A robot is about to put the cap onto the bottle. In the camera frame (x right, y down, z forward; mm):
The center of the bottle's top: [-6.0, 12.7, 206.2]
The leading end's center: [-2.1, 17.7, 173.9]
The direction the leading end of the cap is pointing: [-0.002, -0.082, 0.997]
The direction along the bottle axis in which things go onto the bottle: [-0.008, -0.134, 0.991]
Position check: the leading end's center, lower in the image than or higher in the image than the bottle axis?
Lower

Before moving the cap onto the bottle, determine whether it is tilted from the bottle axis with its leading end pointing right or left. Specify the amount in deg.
0°

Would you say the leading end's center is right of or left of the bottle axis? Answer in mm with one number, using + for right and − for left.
3.5

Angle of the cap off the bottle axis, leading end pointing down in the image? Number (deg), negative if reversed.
3
